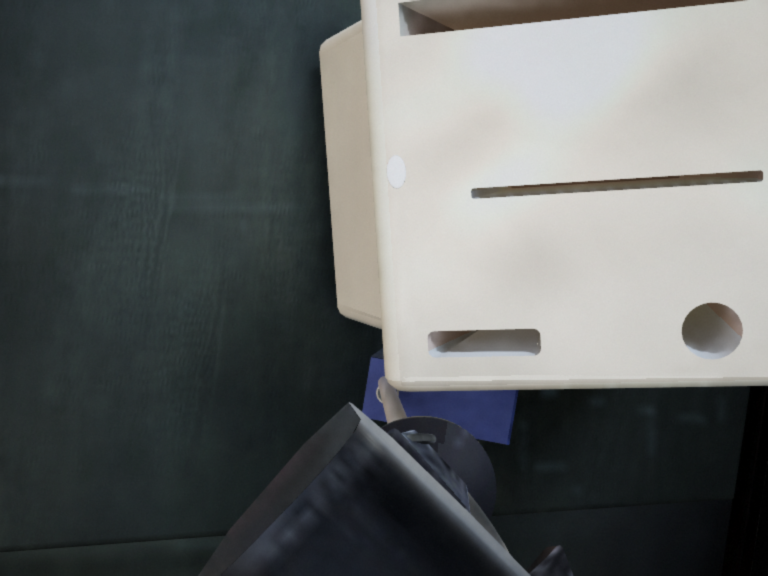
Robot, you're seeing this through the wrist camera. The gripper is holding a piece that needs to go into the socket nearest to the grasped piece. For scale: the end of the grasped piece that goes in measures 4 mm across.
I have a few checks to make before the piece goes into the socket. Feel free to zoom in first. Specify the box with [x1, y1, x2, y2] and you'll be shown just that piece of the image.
[320, 320, 420, 420]
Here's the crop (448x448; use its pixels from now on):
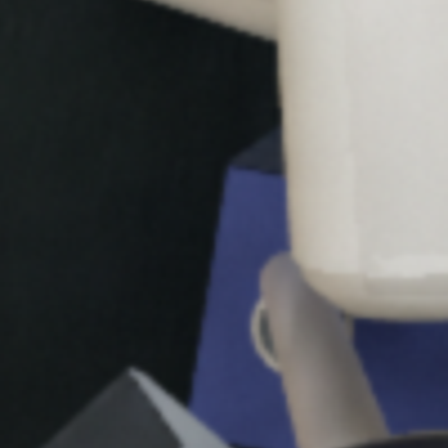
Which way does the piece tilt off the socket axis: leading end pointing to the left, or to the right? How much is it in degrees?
11.9 degrees left
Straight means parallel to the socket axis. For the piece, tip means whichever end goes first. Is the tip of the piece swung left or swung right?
It's swung left.
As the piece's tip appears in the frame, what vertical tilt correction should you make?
Tip tilted down
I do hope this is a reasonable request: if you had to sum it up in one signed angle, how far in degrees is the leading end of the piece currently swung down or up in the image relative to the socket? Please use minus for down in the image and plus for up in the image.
+4.4°
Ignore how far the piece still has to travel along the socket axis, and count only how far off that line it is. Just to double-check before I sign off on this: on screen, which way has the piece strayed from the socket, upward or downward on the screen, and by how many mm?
Upward, 3 mm
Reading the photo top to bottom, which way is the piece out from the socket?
Toward the top
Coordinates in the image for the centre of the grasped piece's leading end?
(290, 278)
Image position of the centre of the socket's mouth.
(302, 328)
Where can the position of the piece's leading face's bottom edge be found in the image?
(290, 310)
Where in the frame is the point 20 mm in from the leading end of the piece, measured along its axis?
(318, 364)
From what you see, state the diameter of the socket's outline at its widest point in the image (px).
89
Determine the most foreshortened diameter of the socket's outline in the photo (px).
85
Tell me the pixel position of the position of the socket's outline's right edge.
(346, 328)
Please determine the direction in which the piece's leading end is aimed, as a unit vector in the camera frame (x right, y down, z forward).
[-0.07, -0.11, 0.99]
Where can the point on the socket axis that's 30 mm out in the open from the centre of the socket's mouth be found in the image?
(218, 423)
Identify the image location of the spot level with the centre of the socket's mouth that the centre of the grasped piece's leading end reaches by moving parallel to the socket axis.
(291, 277)
